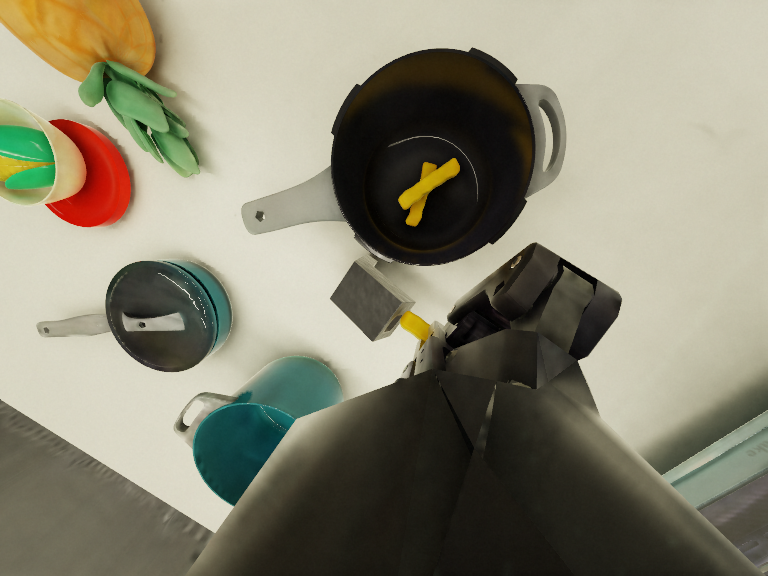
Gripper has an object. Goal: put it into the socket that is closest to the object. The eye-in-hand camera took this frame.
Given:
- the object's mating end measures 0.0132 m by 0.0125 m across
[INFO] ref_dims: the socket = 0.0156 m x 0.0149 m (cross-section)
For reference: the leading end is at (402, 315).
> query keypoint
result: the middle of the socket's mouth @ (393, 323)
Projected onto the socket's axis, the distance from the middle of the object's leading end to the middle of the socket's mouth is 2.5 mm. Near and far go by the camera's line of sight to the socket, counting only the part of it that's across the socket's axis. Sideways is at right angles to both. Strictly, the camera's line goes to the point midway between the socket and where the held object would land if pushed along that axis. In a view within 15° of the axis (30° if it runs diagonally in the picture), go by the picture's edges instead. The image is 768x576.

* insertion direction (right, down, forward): [-0.70, -0.61, 0.36]
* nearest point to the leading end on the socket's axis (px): (395, 325)
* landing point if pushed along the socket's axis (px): (399, 313)
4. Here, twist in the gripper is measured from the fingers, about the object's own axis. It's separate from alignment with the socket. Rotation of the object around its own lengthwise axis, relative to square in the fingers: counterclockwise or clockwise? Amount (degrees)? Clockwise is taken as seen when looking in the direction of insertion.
clockwise, 25°
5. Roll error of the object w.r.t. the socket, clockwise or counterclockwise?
clockwise
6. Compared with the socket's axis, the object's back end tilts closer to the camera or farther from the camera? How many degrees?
farther, 5°
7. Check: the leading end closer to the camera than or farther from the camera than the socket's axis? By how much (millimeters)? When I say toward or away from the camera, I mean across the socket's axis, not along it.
Can't tell exactly from this view: somewhere between 16.0 mm closer and 4.0 mm closer. A closer look or another angle would help.
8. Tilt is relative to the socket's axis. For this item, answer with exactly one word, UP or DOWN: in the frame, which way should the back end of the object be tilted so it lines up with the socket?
DOWN
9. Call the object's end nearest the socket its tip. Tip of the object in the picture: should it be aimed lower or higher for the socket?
higher
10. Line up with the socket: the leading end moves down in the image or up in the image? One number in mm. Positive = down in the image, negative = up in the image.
8.6
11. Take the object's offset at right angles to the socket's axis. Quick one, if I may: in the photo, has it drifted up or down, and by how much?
Up, 8.6 mm
